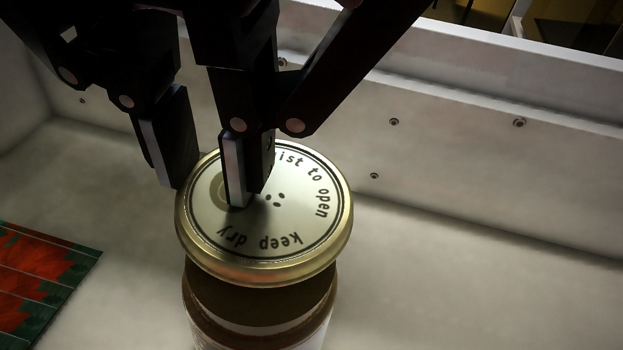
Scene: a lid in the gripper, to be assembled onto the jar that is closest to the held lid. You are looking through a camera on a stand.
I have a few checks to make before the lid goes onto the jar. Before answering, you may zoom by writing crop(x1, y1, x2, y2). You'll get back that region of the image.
crop(150, 40, 460, 350)
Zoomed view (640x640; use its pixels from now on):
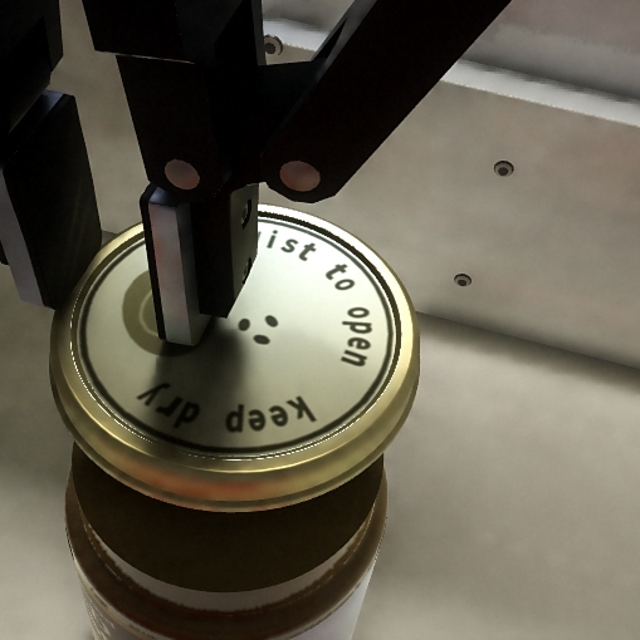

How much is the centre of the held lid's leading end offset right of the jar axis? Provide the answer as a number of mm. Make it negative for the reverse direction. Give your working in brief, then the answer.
Bottom at [239, 347], jar at [231, 441]
Gap along the axis ≈ 22.8 mm
Pushed straight on, it lands at [237, 412]
Its miss has a component of 4.6 px right
Scale that way ≈ 4.6 px/mm
Offset = 4.6 / 4.6 = 1.0 mm
Answer: 1.0

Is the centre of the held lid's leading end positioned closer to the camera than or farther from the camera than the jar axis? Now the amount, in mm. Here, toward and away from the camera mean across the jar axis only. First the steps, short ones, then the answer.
Bottom at [239, 347], jar at [231, 441]
Gap along the axis ≈ 22.8 mm
Pushed straight on, it lands at [237, 412]
Its miss has a component of 29.2 px farther from the camera
Scale that way ≈ 3.85 px/mm
Offset = 29.2 / 3.85 = 7.6 mm
Answer: 7.6 mm farther
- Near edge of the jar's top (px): [226, 594]
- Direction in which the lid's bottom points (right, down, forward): [-0.10, 0.69, 0.71]
